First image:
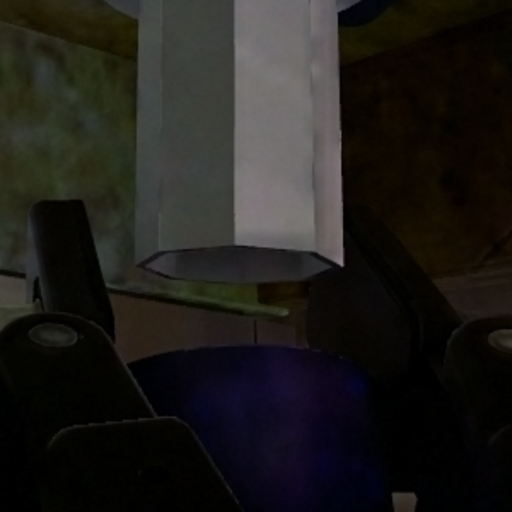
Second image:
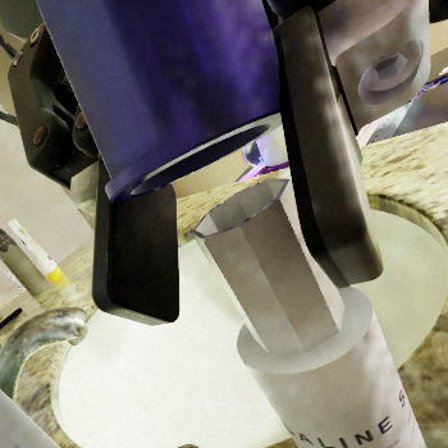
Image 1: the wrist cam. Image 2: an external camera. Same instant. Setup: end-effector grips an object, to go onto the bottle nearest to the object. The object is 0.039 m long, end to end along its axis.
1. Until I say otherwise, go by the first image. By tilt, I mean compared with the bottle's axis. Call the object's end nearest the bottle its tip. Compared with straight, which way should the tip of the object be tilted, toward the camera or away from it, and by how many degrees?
Toward the camera, 14°

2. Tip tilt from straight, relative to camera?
14° away from the camera.

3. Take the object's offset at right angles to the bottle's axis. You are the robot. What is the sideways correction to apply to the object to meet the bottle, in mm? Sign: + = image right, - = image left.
+1.3 mm

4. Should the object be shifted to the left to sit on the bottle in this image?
No

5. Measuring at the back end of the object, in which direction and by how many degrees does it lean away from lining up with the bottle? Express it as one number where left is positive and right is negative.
-5°

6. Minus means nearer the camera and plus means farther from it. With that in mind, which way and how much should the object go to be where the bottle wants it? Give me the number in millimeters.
-10.7 mm

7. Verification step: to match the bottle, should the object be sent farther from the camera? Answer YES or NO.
NO
